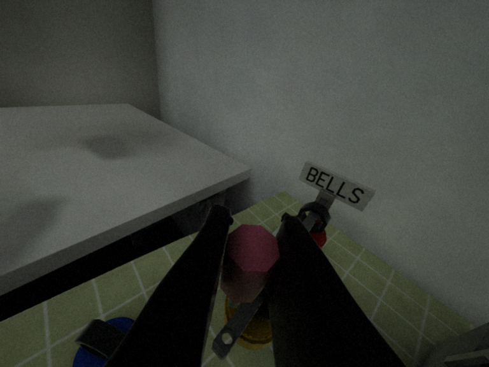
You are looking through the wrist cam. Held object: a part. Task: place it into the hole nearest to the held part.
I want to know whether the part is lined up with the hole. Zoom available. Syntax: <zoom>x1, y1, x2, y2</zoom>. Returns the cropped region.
<zoom>160, 250, 260, 350</zoom>
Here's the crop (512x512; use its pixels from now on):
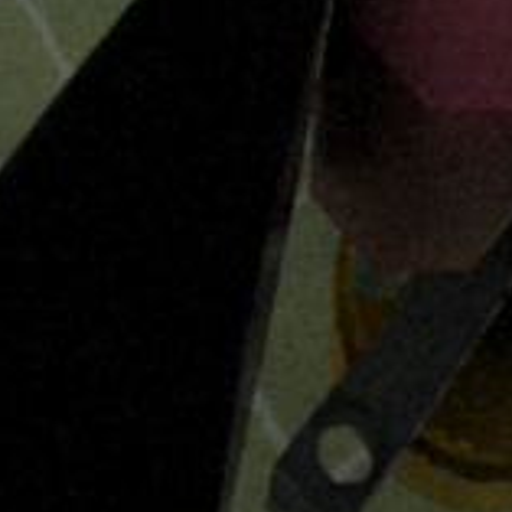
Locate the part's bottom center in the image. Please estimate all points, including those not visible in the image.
(371, 284)
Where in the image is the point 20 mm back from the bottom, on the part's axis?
(405, 187)
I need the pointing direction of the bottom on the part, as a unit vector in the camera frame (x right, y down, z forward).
[-0.17, 0.76, 0.63]
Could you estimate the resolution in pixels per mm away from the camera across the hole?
11.9
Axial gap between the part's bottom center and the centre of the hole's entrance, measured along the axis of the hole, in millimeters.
29 mm
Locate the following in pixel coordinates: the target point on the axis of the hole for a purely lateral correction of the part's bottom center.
(391, 320)
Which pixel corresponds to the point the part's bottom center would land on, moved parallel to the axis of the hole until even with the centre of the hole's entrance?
(333, 409)
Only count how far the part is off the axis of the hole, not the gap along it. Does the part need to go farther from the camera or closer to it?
Closer to the camera, by 2 mm.
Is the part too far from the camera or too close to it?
Too far from the camera, by 2 mm.
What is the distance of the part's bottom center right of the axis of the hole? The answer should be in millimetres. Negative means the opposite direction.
-3
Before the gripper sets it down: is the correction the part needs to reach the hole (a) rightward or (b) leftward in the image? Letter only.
a
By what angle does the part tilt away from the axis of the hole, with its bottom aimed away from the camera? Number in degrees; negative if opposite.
4.4
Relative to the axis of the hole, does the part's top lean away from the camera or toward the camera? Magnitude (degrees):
Toward, 4.4°
